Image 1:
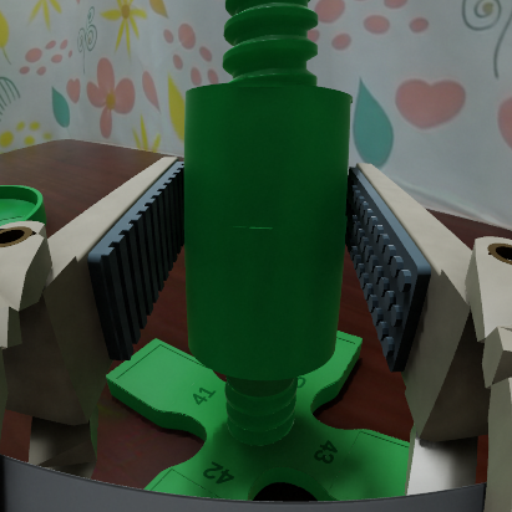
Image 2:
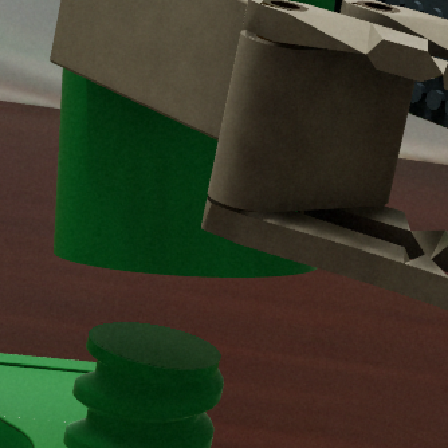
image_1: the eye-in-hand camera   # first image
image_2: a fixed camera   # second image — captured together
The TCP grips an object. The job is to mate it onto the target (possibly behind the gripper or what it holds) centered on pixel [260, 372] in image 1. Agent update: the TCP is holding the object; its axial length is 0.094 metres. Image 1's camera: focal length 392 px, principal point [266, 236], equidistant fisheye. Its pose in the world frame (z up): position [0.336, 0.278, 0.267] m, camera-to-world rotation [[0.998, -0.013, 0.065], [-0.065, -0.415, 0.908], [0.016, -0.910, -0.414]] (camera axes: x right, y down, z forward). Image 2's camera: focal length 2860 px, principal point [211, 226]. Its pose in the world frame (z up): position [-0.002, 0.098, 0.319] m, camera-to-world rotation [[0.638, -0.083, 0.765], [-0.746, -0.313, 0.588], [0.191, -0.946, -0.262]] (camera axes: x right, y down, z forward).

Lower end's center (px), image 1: [262, 339]
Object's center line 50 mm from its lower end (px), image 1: [267, 161]
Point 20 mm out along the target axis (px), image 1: [260, 322]
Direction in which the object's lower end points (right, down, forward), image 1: [-0.03, 0.97, 0.22]
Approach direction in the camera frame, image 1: [-0.02, 0.91, 0.41]
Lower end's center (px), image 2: [186, 258]
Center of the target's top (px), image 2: [154, 344]
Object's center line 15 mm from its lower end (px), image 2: [191, 163]
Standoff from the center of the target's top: 15.5 mm
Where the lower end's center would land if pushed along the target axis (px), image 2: [167, 349]
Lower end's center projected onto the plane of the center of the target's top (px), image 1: [261, 377]
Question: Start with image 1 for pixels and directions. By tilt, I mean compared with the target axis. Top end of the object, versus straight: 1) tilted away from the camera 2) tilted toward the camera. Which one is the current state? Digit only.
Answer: 1
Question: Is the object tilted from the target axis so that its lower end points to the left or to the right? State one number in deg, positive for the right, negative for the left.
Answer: -1
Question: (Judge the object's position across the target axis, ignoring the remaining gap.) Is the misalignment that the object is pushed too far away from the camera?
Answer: No
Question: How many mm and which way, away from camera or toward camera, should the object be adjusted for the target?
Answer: 2.5 mm away from the camera.
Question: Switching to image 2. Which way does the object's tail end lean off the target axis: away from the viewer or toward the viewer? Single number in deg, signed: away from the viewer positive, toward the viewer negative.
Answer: 8
